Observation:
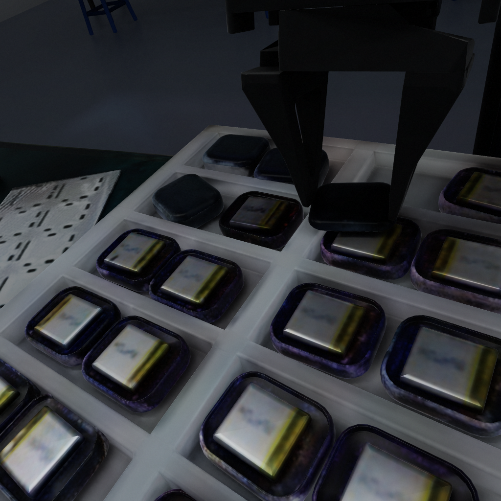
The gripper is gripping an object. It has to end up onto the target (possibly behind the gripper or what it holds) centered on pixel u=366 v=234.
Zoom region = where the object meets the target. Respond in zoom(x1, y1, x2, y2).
zoom(250, 140, 420, 310)
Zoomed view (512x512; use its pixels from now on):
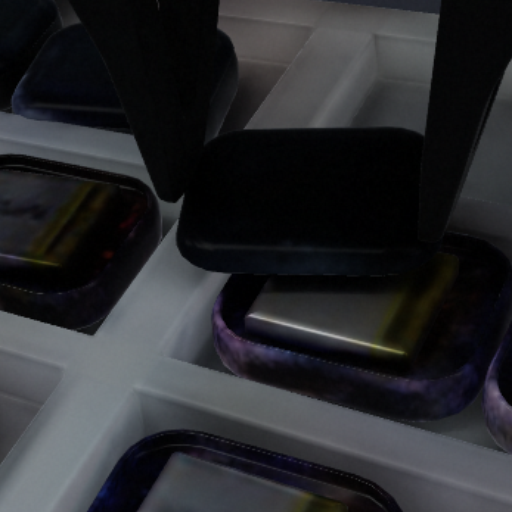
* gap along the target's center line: 4.5 mm
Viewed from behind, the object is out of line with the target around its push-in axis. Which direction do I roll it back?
Clockwise
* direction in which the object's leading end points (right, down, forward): [0.21, 0.68, 0.70]
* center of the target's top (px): (351, 284)
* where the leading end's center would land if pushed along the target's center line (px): (310, 220)
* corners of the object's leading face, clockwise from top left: (196, 137), (444, 132), (443, 277), (168, 273)
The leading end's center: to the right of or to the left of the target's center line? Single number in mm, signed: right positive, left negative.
-6.6
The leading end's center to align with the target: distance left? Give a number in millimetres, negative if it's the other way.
-6.6
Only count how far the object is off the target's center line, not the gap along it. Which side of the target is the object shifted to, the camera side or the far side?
The far side, 17.9 mm.
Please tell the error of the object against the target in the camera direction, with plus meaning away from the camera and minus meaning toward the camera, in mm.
+17.9 mm
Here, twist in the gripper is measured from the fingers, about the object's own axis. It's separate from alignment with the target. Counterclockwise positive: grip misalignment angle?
+11°
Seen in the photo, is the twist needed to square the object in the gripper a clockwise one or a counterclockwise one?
It's a clockwise twist.
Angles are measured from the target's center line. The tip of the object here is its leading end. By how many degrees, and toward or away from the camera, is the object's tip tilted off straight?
2 degrees, away from the camera.
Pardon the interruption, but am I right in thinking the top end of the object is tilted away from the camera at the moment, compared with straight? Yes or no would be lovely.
No
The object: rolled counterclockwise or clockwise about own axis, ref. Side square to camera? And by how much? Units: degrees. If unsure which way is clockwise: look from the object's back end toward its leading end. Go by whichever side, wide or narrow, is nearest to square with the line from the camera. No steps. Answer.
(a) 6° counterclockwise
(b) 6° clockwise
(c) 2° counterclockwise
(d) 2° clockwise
b
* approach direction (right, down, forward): [0.21, 0.70, 0.68]
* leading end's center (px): (309, 201)
